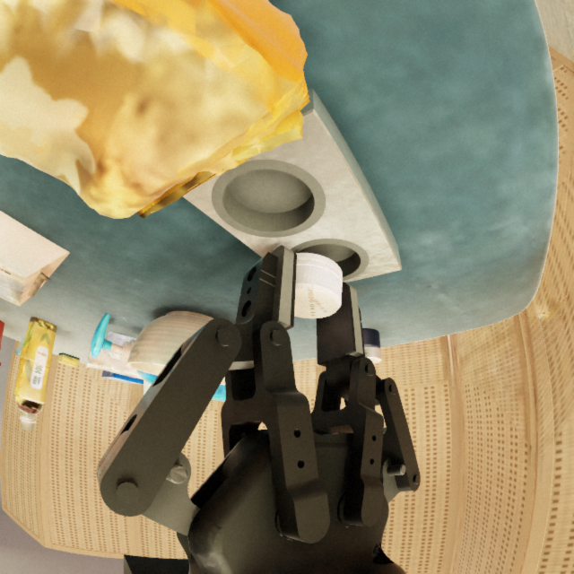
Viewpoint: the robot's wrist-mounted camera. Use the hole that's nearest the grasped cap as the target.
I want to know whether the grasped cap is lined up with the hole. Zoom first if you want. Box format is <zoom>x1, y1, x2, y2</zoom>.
<zoom>230, 190, 390, 350</zoom>
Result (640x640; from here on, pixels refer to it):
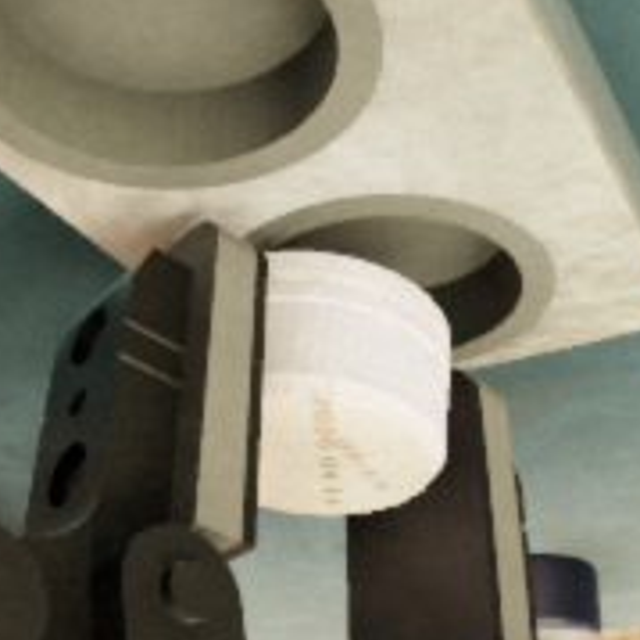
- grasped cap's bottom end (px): (312, 332)
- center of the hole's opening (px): (385, 294)
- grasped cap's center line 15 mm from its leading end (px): (300, 444)
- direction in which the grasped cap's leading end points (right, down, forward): [0.13, -0.86, 0.49]
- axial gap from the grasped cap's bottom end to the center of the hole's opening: 5 mm
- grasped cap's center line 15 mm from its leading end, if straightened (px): (311, 448)
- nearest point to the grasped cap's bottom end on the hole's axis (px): (386, 333)
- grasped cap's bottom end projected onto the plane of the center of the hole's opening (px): (313, 294)
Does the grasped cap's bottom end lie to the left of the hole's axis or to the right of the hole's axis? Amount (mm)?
left, 9 mm
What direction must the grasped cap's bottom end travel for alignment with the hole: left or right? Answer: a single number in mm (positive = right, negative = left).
9
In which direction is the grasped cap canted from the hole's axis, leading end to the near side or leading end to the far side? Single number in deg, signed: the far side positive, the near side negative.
4
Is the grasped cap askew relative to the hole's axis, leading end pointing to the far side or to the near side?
far side
